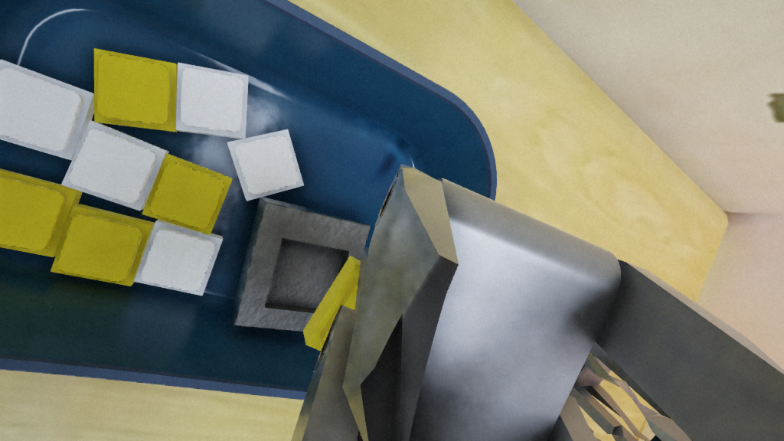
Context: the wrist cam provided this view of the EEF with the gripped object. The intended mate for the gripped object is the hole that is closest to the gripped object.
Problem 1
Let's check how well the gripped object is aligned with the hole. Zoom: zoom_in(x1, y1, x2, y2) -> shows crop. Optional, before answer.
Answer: zoom_in(180, 150, 410, 380)
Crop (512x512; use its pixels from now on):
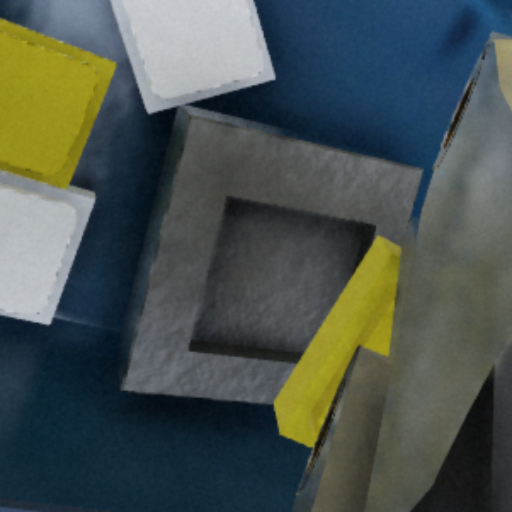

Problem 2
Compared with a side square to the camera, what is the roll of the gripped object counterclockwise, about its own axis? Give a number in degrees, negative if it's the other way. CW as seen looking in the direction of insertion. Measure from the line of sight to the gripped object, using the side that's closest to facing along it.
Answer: +30.6

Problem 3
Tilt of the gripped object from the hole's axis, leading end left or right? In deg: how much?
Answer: right, 5.1°

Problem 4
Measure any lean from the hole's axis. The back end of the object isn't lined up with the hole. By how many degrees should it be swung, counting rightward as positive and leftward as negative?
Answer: +5.1°

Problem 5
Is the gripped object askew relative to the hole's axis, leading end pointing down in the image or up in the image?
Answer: up

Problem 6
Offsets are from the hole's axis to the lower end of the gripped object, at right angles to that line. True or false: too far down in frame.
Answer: False

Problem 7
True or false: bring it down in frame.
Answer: True

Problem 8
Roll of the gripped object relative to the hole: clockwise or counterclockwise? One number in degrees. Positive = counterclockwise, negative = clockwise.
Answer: -16.3

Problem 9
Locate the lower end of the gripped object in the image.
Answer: (406, 357)

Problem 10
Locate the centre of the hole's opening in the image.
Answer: (285, 286)

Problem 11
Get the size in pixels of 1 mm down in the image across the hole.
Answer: 4.1

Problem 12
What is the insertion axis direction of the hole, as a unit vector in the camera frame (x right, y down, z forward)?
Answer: [-0.40, -0.14, 0.90]

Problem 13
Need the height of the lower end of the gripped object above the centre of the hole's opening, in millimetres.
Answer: 68 mm

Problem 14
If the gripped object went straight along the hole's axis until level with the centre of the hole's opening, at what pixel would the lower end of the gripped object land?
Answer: (311, 254)

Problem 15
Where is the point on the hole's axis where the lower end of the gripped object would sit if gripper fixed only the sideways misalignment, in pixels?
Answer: (369, 404)
